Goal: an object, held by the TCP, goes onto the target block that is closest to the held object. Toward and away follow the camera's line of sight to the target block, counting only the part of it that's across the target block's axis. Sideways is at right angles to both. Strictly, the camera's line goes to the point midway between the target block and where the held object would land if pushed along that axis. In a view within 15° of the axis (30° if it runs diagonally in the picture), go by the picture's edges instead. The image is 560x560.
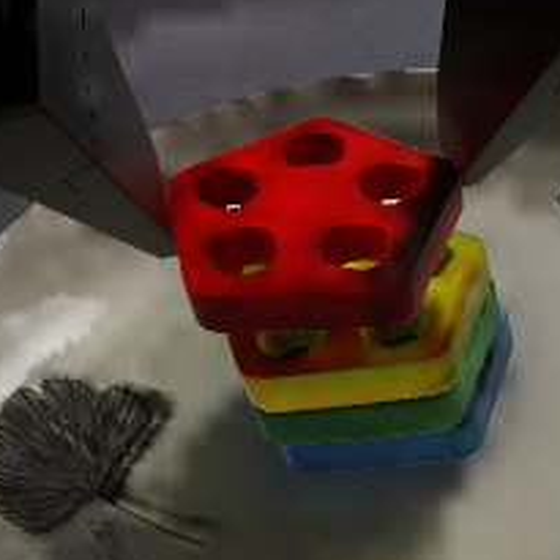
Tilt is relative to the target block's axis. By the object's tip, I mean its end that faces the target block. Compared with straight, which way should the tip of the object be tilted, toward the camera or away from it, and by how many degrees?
Toward the camera, 4°
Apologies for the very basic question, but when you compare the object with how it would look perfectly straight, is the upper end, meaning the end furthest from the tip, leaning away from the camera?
No
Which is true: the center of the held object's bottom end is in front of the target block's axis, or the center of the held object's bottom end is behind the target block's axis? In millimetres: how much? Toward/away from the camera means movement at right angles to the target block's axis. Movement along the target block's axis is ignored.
in front, 2 mm
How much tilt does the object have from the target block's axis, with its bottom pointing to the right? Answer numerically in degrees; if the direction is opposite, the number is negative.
-2
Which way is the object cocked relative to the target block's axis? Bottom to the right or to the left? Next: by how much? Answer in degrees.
left, 2°
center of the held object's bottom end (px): [314, 240]
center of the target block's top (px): [343, 283]
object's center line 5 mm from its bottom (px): [308, 216]
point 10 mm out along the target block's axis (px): [330, 238]
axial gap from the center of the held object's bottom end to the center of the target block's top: 12 mm
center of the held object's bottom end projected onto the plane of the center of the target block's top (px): [329, 294]
